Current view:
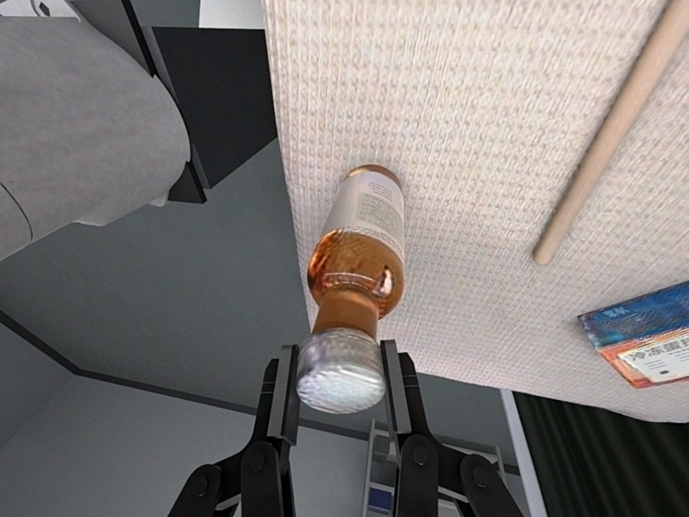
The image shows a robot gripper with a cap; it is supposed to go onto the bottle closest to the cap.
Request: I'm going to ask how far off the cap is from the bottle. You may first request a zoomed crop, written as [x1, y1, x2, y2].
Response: [260, 270, 410, 420]
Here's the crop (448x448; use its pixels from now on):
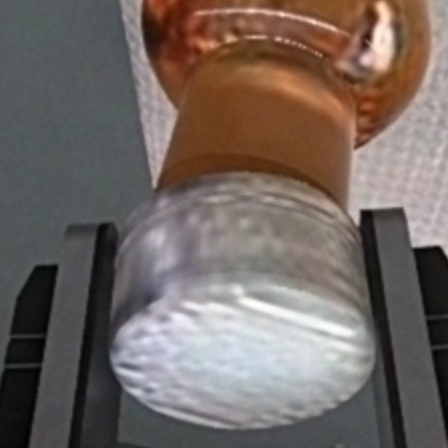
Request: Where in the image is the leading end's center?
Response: (240, 254)
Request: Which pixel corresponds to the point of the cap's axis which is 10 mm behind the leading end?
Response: (239, 309)
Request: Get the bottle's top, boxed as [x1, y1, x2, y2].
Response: [155, 152, 348, 266]
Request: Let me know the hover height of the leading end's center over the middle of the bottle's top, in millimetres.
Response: 7.7
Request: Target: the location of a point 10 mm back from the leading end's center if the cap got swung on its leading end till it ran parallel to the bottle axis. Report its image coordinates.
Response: (227, 312)
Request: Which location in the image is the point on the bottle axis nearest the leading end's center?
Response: (240, 254)
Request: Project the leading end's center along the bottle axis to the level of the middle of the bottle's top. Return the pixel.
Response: (249, 213)
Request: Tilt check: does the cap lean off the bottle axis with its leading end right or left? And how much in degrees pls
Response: 10° left
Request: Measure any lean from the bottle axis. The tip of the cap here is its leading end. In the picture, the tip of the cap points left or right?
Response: left
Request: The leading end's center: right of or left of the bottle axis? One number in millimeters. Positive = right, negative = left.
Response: 0.0
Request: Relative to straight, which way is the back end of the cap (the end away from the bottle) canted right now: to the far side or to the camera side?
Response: Camera side
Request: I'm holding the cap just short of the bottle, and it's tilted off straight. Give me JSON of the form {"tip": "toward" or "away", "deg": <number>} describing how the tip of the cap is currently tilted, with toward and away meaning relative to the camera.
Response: {"tip": "away", "deg": 8}
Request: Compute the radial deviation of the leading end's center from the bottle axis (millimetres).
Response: 0.0
